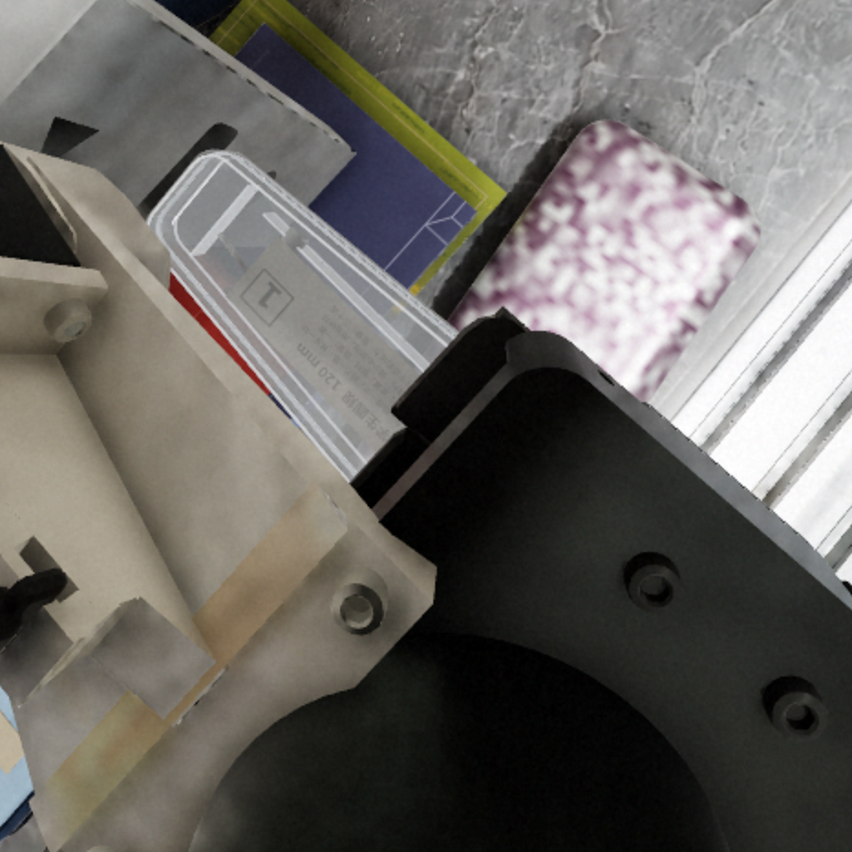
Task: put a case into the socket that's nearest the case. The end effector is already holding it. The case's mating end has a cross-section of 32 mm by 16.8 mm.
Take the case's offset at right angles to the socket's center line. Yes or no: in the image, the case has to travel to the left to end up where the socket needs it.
No

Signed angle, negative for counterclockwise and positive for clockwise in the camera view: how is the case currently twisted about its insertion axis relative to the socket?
-7°

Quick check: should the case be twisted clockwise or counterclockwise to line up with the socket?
clockwise
